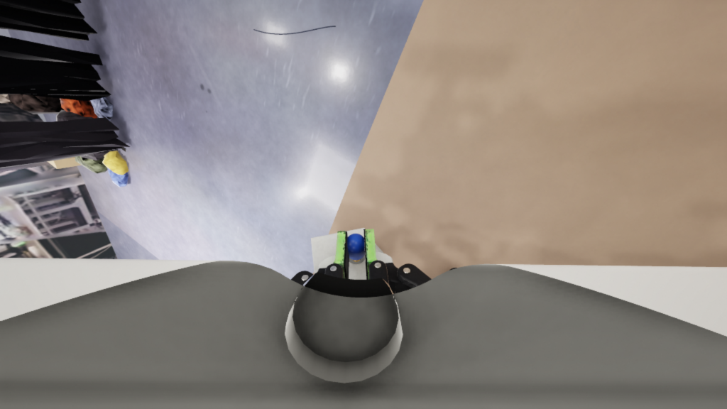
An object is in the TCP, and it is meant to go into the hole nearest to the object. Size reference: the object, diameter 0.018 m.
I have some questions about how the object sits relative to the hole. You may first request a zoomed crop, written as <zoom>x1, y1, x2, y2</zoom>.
<zoom>300, 190, 400, 290</zoom>
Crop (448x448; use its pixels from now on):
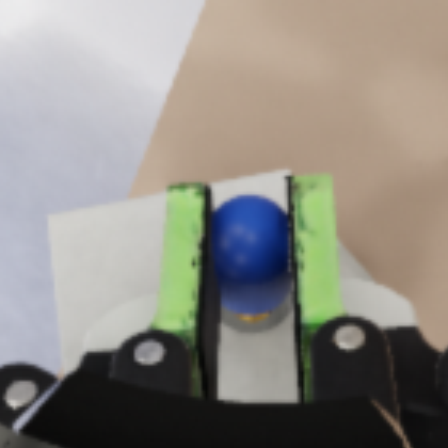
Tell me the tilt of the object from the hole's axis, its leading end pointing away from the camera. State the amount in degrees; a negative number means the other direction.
1
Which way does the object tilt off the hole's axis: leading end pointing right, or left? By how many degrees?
right, 1°
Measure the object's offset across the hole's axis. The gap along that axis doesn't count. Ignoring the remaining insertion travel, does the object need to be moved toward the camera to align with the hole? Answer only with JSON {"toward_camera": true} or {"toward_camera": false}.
{"toward_camera": false}
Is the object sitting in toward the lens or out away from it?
in
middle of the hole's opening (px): (251,289)
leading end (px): (252,302)
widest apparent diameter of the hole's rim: 89 px
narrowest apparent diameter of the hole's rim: 85 px
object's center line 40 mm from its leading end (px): (248,230)
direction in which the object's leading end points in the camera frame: [-0.01, 0.54, 0.84]
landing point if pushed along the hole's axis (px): (252,304)
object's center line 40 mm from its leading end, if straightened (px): (252,226)
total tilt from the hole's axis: 2°
